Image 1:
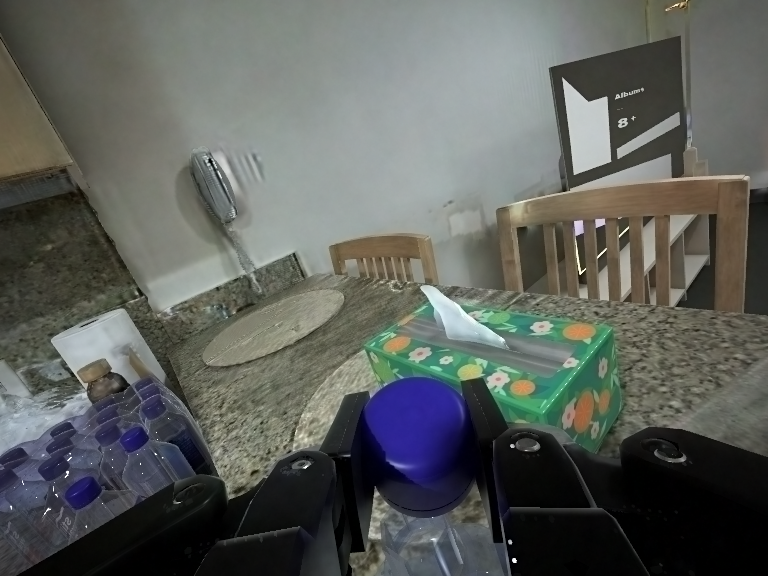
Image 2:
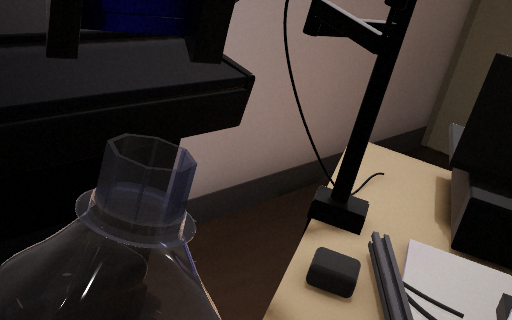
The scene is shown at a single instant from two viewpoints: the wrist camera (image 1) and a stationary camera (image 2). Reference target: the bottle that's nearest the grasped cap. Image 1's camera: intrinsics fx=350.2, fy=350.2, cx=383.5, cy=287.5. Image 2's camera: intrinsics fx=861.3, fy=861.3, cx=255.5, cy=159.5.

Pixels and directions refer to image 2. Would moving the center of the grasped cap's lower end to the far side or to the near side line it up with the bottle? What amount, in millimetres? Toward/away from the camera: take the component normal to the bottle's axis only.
near side, 2 mm
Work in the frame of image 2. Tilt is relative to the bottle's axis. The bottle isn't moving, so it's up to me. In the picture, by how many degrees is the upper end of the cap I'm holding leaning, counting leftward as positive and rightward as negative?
11°
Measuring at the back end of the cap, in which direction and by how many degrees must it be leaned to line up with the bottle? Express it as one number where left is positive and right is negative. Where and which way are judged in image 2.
-11°
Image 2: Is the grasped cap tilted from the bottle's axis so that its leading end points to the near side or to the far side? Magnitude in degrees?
near side, 13 degrees
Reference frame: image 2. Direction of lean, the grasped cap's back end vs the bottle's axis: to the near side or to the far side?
far side
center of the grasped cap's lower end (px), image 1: (422, 460)
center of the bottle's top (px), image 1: (413, 524)
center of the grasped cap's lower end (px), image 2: (133, 32)
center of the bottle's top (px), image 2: (152, 151)
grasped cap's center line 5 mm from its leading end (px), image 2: (134, 11)
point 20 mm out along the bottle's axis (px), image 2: (170, 79)
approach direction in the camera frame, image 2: [-0.27, 0.90, 0.34]
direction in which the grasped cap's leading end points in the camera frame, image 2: [-0.07, 0.99, 0.15]
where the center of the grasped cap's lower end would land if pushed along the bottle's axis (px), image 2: (108, 138)
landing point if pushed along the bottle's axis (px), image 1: (449, 531)
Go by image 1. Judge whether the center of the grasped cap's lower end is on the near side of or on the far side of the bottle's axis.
near side
